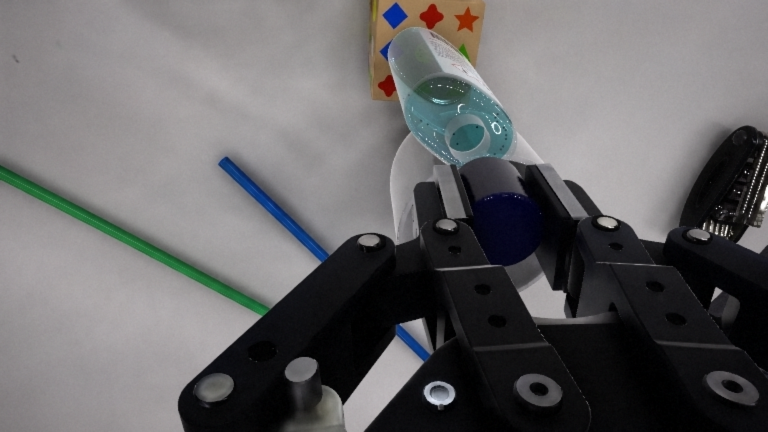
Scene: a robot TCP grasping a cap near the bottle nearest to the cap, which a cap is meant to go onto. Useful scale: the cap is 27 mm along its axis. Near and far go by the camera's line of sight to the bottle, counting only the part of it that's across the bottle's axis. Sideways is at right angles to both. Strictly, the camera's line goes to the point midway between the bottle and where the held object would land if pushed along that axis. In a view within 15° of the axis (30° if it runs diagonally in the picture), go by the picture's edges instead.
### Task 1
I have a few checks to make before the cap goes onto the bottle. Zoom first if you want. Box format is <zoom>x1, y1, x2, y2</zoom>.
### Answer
<zoom>370, 40, 580, 250</zoom>
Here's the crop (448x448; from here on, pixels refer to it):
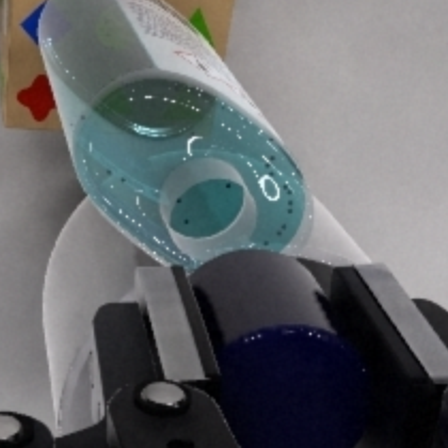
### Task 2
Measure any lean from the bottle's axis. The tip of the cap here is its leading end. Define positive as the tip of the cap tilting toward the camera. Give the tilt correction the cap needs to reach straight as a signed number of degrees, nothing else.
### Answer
3
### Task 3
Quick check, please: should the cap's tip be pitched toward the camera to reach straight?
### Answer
Yes
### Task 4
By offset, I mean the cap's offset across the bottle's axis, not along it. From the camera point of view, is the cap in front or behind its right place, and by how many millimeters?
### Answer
Behind, 3.2 mm
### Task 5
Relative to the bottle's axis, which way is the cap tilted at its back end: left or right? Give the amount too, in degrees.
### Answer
Left, 2°
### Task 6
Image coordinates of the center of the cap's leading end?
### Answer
[244, 320]
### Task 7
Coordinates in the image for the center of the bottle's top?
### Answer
[203, 199]
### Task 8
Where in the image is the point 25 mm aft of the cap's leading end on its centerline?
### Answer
[280, 405]
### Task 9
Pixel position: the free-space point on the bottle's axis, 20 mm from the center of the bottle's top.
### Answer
[228, 246]
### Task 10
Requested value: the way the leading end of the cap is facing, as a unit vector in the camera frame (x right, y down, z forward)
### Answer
[-0.02, -0.49, 0.87]
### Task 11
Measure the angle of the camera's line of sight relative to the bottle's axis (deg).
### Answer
26°
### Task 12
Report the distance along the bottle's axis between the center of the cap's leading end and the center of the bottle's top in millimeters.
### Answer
37.3 mm
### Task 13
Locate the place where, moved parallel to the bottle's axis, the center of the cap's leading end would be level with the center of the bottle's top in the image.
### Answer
[195, 221]
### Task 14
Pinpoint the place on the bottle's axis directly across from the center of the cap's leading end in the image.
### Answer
[254, 295]
